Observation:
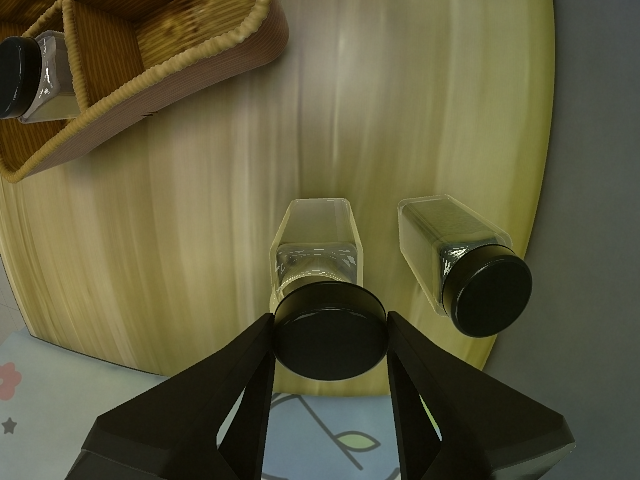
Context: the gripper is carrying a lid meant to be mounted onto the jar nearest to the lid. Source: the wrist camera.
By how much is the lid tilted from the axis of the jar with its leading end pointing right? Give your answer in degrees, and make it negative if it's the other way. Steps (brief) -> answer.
Leading end at (330,324)
10 mm back along its center line: (330,343)
If it were straight, that would be at (330,340)
The difference has a component of 0.2 px right
At about 2.78 px/mm, that's 0.2 / 2.78 = 0.1 mm
Its tail end leans asin(0.1 / 10) = 1° that way, so its leading end points left
=> -1
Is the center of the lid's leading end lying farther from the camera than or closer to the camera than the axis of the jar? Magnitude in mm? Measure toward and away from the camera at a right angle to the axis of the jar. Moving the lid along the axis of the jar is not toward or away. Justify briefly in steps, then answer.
Leading end at (330,324), jar at (315,310)
Gap along the axis ≈ 6.1 mm
Pushed straight on, it lands at (329,315)
Its miss has a component of 4.0 px farther from the camera
Scale that way ≈ 2.02 px/mm
Offset = 4.0 / 2.02 = 2.0 mm
=> 2.0 mm farther
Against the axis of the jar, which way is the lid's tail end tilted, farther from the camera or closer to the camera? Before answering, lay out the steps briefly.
Leading end at (330,324)
10 mm back along its center line: (330,343)
If it were straight, that would be at (330,340)
The difference has a component of 3.0 px farther from the camera
At about 2.07 px/mm, that's 3.0 / 2.07 = 1.4 mm
Its tail end leans asin(1.4 / 10) = 8° that way, so its leading end points closer to the camera
=> Farther
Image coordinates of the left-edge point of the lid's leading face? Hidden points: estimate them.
(273,322)
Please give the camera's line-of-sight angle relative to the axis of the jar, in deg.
35
